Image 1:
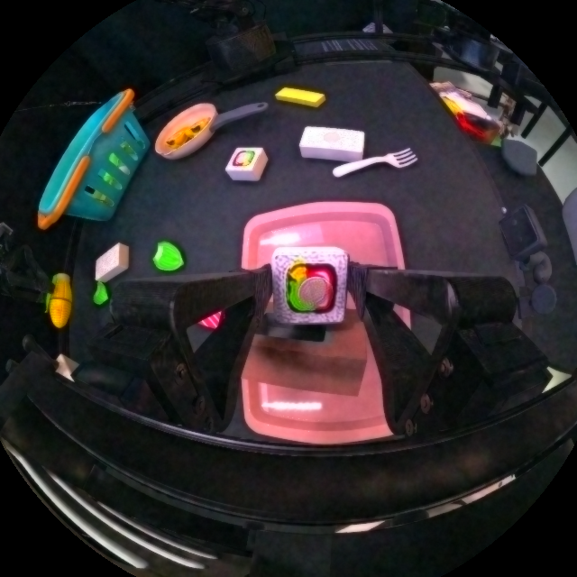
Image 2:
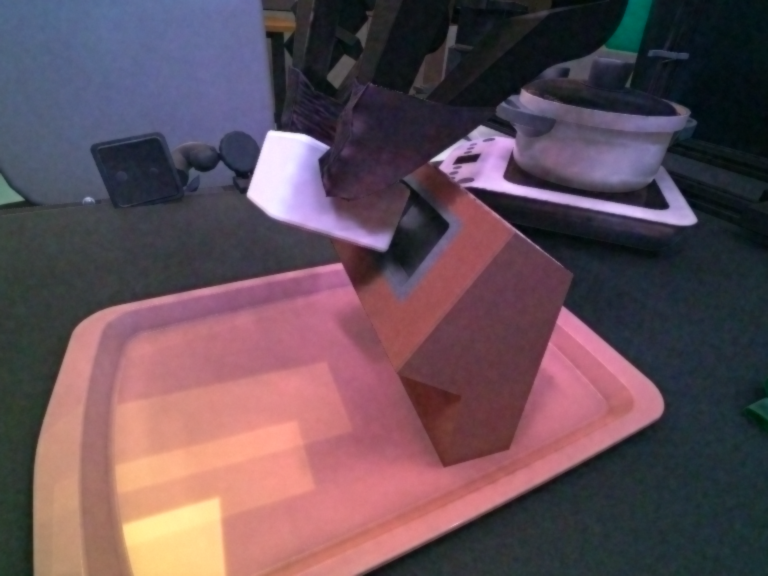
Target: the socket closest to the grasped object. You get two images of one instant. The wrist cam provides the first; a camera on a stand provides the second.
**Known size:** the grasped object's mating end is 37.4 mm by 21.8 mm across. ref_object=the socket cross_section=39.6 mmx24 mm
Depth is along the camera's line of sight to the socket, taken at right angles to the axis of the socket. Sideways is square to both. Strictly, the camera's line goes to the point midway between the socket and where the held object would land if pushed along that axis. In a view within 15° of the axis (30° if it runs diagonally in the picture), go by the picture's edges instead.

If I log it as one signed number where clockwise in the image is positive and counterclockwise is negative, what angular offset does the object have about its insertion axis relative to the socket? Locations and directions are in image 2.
-15°
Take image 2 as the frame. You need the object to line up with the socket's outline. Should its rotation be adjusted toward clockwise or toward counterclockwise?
It should be adjusted toward clockwise.
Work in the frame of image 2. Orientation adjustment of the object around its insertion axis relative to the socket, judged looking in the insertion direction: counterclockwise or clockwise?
clockwise
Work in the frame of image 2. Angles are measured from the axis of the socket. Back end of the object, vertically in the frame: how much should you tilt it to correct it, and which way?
8°, up
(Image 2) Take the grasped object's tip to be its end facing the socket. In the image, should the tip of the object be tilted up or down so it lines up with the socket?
down
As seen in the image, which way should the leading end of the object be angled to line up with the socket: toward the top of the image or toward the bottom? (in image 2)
bottom
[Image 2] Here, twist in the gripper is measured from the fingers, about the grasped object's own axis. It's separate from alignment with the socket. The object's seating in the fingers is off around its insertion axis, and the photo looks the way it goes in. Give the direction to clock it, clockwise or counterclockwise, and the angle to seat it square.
clockwise, 6°
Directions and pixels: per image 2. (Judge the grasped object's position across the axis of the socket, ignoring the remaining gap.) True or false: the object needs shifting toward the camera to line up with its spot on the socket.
True
